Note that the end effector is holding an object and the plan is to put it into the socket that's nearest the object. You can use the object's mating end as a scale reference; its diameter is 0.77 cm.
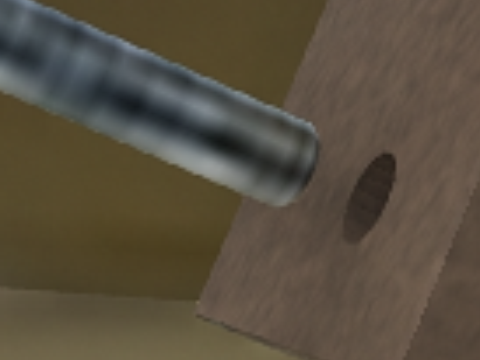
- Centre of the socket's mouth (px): x=368, y=198
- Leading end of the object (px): x=304, y=170
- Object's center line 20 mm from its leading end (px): x=88, y=77
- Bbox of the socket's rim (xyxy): [342, 151, 395, 245]
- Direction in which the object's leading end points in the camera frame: [0.84, 0.38, 0.38]
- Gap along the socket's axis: 5.8 mm
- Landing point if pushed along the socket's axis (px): x=361, y=196
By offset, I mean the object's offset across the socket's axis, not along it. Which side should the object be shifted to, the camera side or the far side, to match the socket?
The camera side, 1.7 mm.
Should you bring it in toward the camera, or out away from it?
In toward the camera
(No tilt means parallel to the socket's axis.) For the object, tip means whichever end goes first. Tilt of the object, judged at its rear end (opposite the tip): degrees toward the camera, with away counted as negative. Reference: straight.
-4°
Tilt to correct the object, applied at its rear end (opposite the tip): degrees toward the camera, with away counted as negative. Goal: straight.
4°
